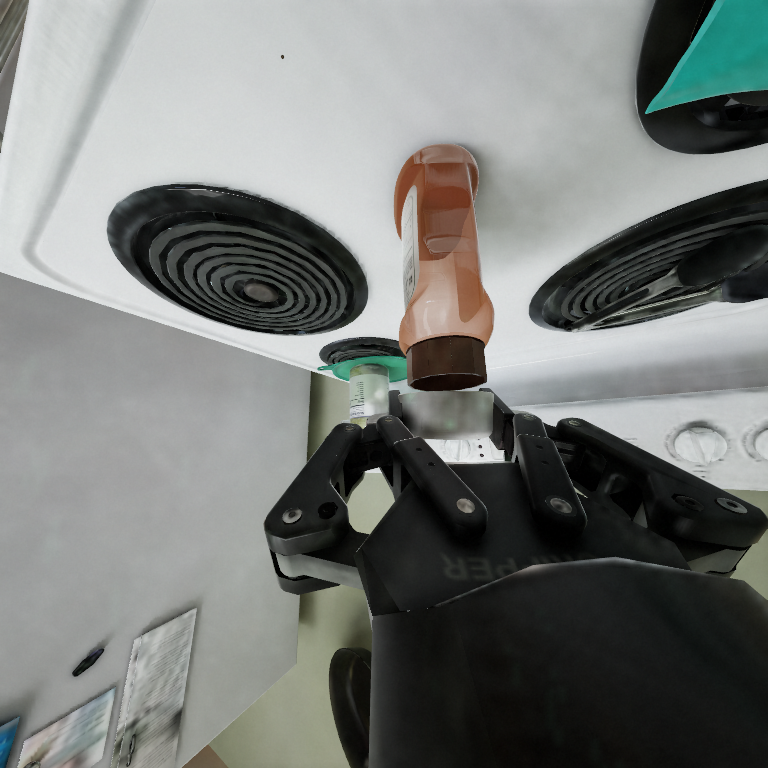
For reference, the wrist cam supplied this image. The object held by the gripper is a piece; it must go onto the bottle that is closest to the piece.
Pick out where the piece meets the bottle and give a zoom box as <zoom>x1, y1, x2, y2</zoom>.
<zoom>360, 300, 540, 480</zoom>
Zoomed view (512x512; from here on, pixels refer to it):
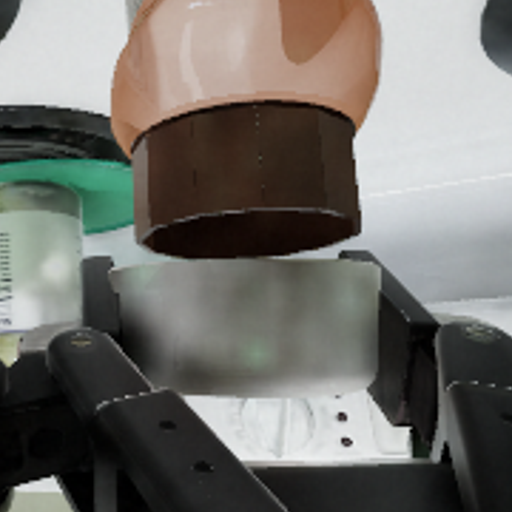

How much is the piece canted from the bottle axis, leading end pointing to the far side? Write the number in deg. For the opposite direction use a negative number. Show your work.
If it were straight, the piece would be seen about 79° from end-on
It's seen about 86° from end-on
Its tail end leans 86 - 79 = 7° to the far side, so its leading end points to the near side
Answer: -7

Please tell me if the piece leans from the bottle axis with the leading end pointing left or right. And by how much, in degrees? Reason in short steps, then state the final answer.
Leading end at (238, 269)
20 mm back along its center line: (241, 367)
If it were straight, that would be at (244, 367)
The difference has a component of 3.6 px left
At about 5.07 px/mm, that's 3.6 / 5.07 = 0.7 mm
Its tail end leans asin(0.7 / 20) = 2° that way, so its leading end points right
Answer: right, 2°
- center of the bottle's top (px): (246, 238)
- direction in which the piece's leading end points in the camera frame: [0.00, -0.99, 0.12]
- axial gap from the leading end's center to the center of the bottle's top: 7.7 mm
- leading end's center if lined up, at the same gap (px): (249, 273)
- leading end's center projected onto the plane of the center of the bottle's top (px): (235, 233)
